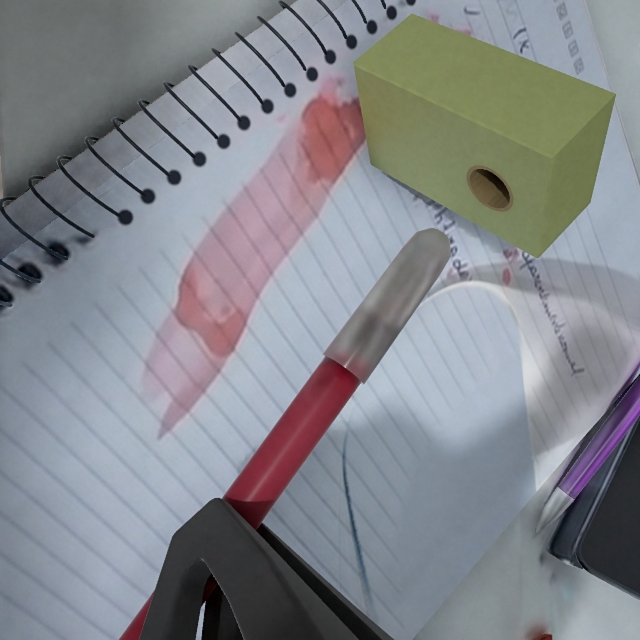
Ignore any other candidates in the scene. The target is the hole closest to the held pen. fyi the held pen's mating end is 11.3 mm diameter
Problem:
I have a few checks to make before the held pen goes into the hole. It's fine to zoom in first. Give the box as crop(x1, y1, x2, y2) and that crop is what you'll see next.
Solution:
crop(250, 150, 530, 430)
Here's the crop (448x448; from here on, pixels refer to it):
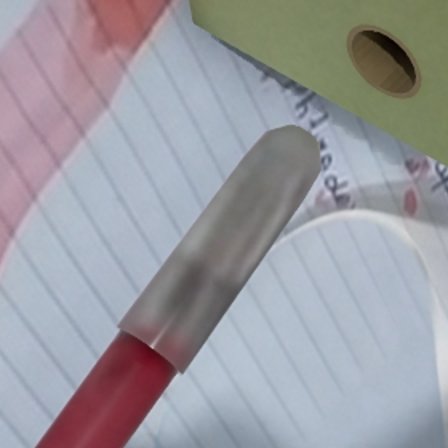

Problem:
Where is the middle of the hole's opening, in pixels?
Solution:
(383, 62)

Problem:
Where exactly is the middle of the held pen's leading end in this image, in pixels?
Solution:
(305, 134)

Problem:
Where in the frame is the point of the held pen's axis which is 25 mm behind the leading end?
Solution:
(210, 265)

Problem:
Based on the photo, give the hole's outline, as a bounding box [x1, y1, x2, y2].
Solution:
[351, 30, 416, 93]

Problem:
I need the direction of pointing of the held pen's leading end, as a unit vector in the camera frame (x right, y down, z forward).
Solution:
[0.59, -0.80, 0.15]

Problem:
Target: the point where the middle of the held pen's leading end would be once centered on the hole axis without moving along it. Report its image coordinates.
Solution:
(306, 138)

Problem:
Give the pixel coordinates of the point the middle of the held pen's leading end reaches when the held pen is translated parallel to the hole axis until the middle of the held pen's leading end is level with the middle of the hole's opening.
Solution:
(382, 58)

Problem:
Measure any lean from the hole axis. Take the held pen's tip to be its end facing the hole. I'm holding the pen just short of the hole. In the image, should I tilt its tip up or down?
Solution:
Down

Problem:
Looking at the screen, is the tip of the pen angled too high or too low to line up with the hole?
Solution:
Too high

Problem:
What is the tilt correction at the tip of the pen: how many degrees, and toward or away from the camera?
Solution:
7° away from the camera

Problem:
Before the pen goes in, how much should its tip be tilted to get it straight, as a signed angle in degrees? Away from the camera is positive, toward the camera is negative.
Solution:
+7°

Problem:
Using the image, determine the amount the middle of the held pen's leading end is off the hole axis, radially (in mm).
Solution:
1
